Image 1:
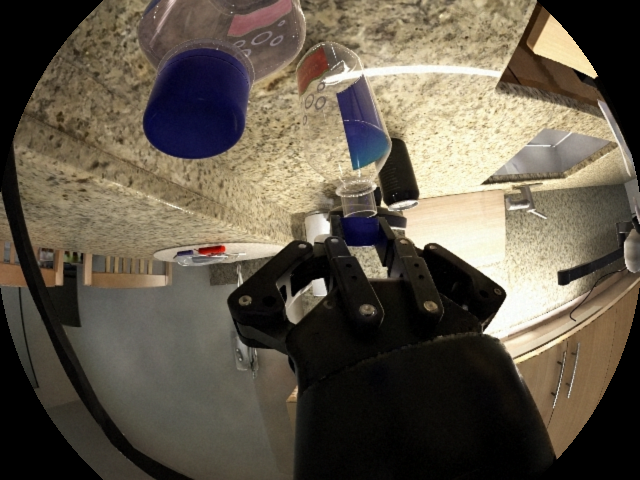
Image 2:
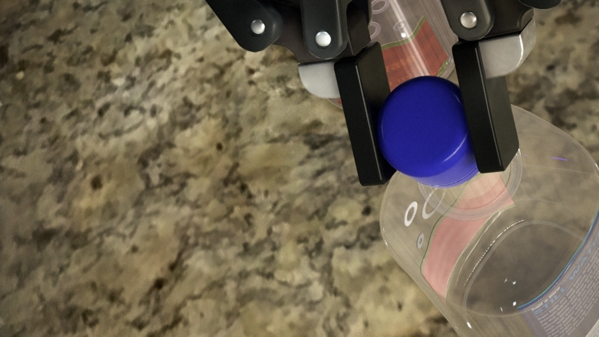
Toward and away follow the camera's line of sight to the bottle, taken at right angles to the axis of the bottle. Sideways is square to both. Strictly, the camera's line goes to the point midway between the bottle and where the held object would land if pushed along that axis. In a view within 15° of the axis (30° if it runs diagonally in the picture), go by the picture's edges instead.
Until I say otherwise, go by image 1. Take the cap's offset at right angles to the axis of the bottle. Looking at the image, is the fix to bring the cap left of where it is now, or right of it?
The fix is to bring it right.
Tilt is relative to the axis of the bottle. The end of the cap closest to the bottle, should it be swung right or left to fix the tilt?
It should be swung left.
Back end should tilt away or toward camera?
toward
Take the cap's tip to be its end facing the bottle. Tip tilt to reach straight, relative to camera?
7° away from the camera.
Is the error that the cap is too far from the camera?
No
